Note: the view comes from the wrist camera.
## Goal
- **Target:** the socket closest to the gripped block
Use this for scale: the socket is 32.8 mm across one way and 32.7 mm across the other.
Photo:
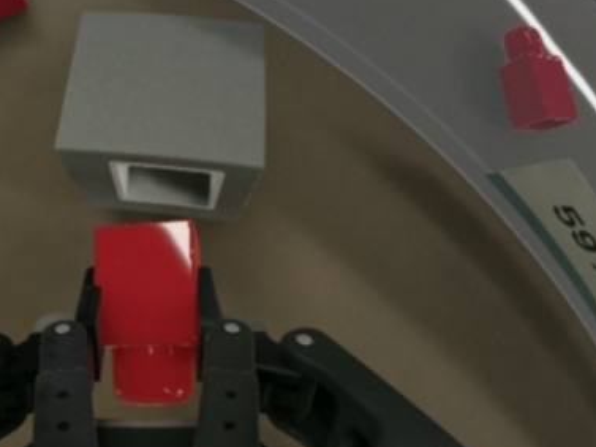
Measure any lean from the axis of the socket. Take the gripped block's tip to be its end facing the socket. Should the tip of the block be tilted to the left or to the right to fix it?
The tip should be tilted to the right.
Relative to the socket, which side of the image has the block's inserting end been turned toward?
Left
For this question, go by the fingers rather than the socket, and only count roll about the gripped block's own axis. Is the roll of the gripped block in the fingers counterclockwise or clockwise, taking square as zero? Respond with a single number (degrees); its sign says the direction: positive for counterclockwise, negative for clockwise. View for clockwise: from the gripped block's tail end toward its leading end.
9.5
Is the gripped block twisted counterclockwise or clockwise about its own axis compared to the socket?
counterclockwise
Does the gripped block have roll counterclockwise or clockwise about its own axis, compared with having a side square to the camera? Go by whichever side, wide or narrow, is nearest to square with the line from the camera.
counterclockwise
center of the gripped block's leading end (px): (150, 236)
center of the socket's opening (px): (166, 187)
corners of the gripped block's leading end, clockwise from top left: (93, 226), (192, 219), (199, 245), (116, 250)
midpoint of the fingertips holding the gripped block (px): (148, 289)
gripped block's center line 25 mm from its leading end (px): (152, 308)
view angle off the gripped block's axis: 73.7°
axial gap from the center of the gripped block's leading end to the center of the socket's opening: 18.1 mm
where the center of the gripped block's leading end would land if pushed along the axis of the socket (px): (156, 188)
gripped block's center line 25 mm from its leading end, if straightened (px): (142, 307)
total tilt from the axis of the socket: 8.0°
